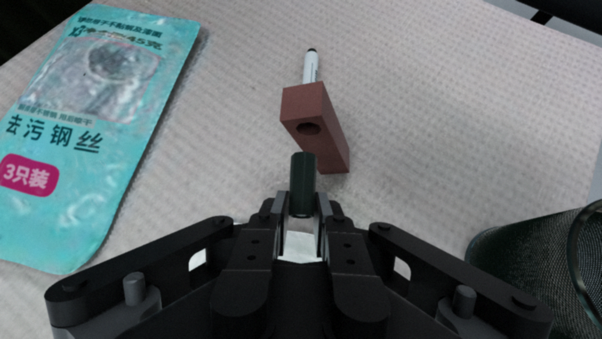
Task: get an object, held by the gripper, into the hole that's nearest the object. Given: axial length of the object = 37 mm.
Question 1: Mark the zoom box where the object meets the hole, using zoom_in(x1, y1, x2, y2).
zoom_in(220, 80, 380, 240)
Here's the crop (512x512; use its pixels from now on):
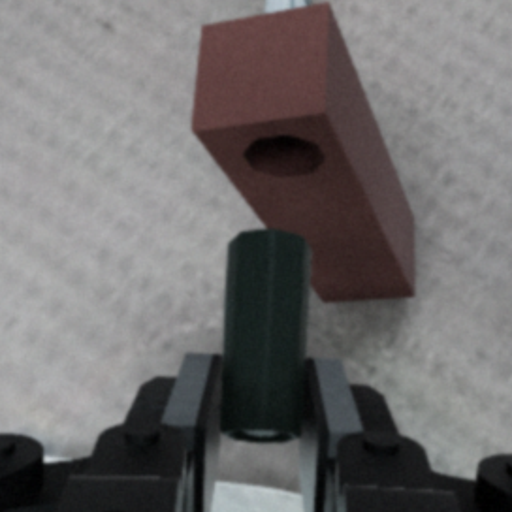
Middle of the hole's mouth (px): (284, 157)
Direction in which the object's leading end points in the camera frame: [0.05, -0.93, 0.37]
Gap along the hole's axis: 23.3 mm
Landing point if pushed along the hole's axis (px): (276, 140)
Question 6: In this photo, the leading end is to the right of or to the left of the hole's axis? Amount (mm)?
1.8 mm left
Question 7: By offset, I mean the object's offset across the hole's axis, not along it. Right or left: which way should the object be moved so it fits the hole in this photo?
right
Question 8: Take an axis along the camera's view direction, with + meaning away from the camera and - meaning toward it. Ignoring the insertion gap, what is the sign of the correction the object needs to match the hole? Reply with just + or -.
+
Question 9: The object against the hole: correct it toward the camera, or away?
away
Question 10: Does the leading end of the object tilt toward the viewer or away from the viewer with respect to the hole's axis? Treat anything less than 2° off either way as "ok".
ok
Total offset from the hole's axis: 6.8 mm
